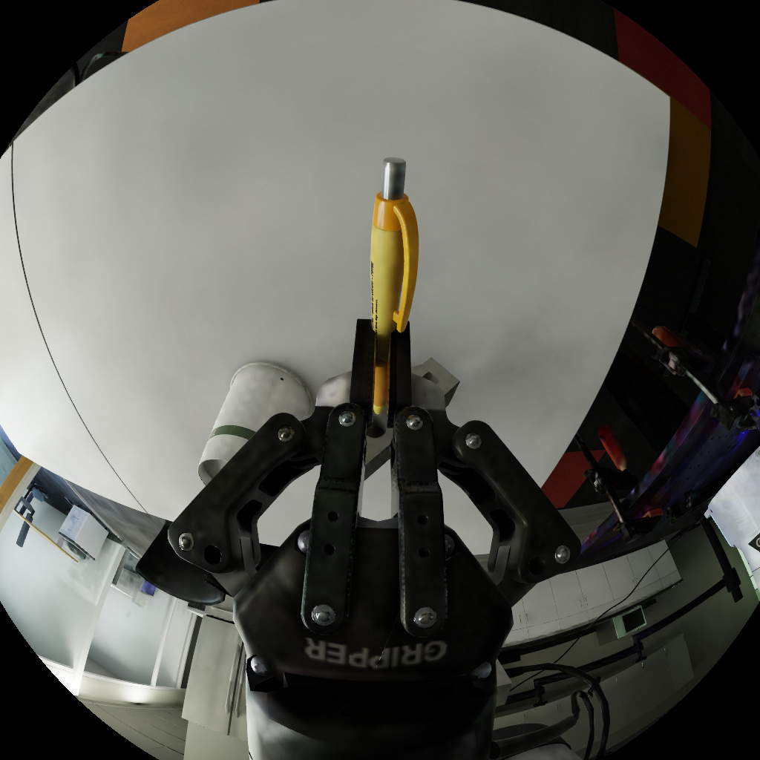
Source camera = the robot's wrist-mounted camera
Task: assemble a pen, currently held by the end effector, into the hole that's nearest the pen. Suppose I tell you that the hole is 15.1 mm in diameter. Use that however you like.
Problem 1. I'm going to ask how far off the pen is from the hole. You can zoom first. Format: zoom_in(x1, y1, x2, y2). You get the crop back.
zoom_in(320, 370, 420, 470)
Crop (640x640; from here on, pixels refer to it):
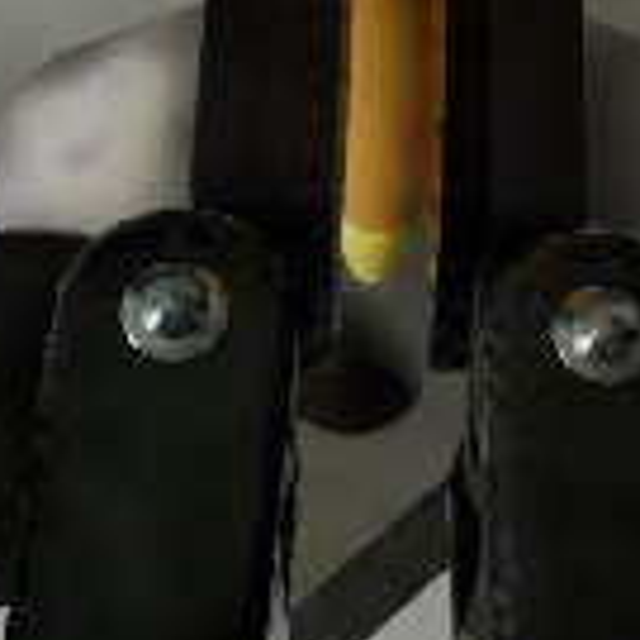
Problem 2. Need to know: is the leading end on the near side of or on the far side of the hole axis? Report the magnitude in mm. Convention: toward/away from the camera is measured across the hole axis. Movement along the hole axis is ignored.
4.5 mm to the far side
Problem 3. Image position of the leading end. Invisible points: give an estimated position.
(373, 264)
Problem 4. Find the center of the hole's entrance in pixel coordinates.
(350, 362)
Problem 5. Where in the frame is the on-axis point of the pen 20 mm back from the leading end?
(380, 160)
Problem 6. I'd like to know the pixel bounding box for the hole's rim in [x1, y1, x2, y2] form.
[273, 292, 427, 434]
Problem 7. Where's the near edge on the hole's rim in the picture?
(348, 434)
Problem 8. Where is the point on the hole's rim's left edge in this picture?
(273, 359)
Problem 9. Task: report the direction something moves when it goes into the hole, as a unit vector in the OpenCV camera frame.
[-0.02, 0.52, 0.85]
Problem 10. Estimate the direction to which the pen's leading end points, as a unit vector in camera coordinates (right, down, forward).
[-0.03, 0.52, 0.85]
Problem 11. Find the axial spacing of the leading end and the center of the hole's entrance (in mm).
13.0
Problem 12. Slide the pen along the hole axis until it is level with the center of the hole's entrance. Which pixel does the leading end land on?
(371, 320)
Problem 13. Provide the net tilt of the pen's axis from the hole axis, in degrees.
1
